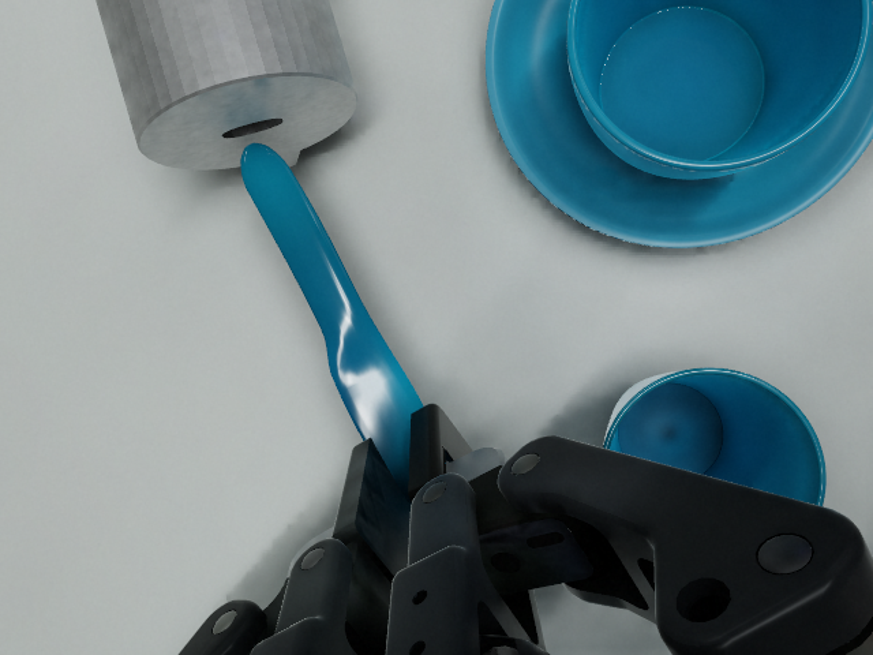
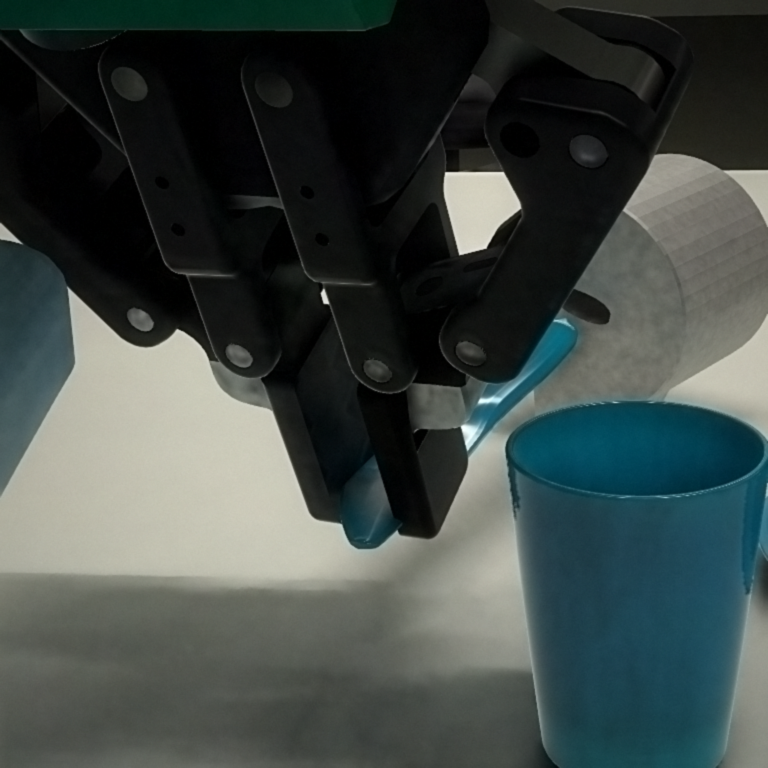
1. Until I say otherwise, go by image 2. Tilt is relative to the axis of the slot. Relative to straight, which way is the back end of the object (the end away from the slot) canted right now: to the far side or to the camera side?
Camera side
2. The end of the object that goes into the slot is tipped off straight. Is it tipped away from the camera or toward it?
away
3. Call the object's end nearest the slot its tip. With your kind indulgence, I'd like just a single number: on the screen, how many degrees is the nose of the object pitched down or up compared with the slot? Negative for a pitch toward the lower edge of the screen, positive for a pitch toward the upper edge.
+9°
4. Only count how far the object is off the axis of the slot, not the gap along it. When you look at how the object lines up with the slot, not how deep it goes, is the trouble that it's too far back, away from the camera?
Yes
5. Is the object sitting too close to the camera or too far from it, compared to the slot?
Too far
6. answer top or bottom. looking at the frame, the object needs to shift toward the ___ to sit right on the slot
top
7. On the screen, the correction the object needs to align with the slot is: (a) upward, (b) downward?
(a) upward
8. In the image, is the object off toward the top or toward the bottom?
Bottom
